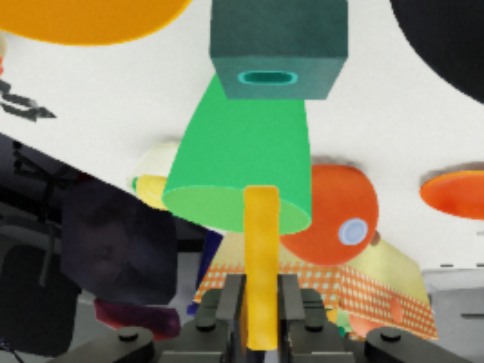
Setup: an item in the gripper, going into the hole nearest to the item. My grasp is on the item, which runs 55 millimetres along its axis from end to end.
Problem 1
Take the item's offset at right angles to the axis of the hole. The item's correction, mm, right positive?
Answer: 1.6 mm
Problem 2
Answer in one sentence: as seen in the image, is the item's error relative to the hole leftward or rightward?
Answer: Its error is leftward.
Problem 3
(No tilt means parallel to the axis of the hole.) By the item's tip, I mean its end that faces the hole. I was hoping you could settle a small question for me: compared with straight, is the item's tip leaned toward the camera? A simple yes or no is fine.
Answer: Yes
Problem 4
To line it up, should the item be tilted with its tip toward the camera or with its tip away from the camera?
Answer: Tilt it 8° with its tip away from the camera.
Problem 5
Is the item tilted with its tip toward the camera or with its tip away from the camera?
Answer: It's tilted 8° with its tip toward the camera.
